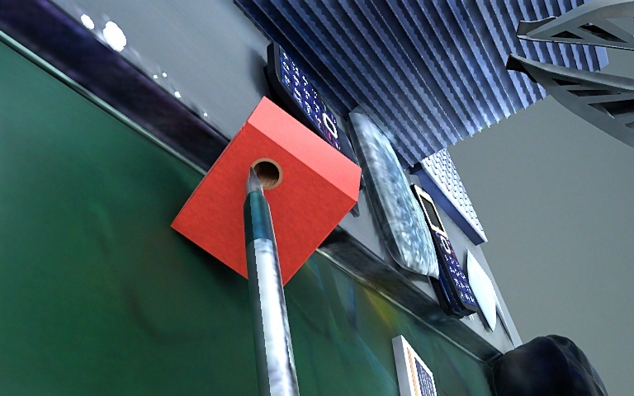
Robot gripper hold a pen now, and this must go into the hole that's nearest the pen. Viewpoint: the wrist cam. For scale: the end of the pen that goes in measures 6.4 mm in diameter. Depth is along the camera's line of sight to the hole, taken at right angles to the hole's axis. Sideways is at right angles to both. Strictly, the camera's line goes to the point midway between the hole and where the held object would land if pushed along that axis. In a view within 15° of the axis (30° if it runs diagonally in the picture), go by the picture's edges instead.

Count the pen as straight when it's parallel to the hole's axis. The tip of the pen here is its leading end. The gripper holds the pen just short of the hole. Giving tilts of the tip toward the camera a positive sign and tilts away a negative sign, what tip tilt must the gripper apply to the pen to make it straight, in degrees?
-4°
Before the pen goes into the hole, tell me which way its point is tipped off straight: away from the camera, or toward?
Toward
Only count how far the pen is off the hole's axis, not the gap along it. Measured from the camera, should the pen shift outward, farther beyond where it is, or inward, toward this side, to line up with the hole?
Outward
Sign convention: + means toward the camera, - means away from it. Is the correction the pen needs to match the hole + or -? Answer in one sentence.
The correction is -.
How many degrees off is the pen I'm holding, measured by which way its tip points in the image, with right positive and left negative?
-17°
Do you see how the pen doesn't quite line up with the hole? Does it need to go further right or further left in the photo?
It needs to go further right.
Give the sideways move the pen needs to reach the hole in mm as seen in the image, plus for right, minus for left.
+6.5 mm
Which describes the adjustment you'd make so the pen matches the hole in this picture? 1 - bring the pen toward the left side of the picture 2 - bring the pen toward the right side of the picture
2
